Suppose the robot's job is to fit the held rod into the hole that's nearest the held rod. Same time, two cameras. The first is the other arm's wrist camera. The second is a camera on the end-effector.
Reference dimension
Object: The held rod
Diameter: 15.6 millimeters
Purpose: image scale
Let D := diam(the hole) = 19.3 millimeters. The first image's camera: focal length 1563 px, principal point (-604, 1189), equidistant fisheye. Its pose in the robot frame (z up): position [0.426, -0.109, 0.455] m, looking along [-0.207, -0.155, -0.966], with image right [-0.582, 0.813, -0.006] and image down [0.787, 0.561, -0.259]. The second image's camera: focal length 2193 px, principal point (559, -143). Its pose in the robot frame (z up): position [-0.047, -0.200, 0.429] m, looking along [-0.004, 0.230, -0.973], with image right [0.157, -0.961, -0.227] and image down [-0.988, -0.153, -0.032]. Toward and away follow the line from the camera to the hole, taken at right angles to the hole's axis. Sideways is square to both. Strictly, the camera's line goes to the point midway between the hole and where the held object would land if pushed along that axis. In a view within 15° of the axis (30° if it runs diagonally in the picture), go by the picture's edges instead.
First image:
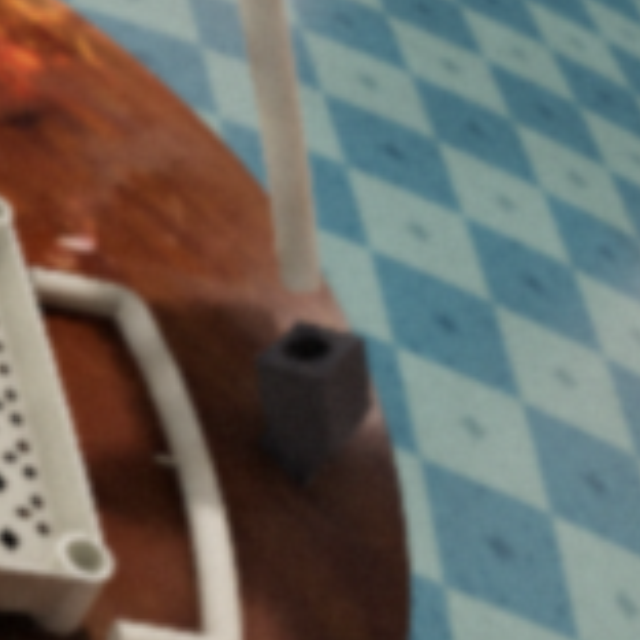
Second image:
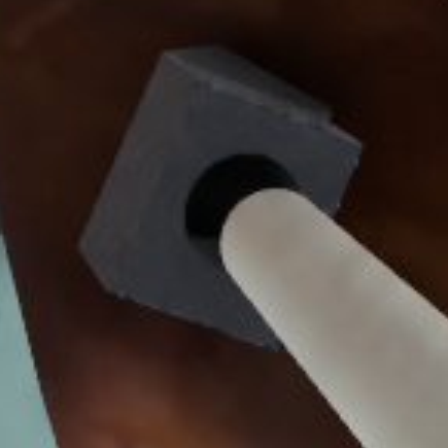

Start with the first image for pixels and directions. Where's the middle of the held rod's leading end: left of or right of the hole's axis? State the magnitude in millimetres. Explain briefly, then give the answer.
Leading end at (301, 282), hole at (307, 348)
Gap along the axis ≈ 30.3 mm
Pushed straight in, it lands at (312, 351)
Its miss has a component of 4.7 px right
Scale that way ≈ 2.51 px/mm
Offset = 4.7 / 2.51 = 1.9 mm
So: Right, 1.9 mm
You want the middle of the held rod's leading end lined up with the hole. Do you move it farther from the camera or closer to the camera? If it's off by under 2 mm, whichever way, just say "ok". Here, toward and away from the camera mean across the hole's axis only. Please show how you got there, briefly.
The first image: leading end at (301, 282), hole at (307, 348)
The second image: leading end at (273, 241), hole at (243, 212)
Let g be the gap along the axis, d the offset away from the first image's camera, and s the offset to the right in the first image
s ≈ 1.9 mm
In the first image it looks 25.2 mm out along the axis: 0.87 g + 0.49 d = 25.2
In the second image it looks 6.1 mm out along the axis: 0.3 g + 0.78 d - 0.54 s = 6.1
Solving: g = 30.4 mm, d = -2.6 mm
So: Farther
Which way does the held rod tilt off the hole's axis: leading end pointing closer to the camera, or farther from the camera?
Farther
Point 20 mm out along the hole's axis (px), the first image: (299, 303)
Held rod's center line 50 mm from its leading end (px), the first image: (287, 165)
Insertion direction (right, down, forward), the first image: [0.46, 0.53, 0.71]
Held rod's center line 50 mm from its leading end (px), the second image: (336, 307)
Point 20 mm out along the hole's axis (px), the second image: (272, 240)
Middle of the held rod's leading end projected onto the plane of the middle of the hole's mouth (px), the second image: (230, 199)
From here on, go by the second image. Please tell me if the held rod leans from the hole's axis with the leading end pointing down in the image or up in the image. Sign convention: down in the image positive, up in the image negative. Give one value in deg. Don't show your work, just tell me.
+4
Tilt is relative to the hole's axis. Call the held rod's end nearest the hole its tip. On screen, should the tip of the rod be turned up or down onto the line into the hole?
up
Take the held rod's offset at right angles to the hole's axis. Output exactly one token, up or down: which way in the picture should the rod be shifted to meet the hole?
down
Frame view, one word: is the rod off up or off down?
up
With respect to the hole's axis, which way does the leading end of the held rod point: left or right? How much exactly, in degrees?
Right, 4°
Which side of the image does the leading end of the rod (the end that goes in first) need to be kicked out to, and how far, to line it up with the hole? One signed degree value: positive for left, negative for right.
4°
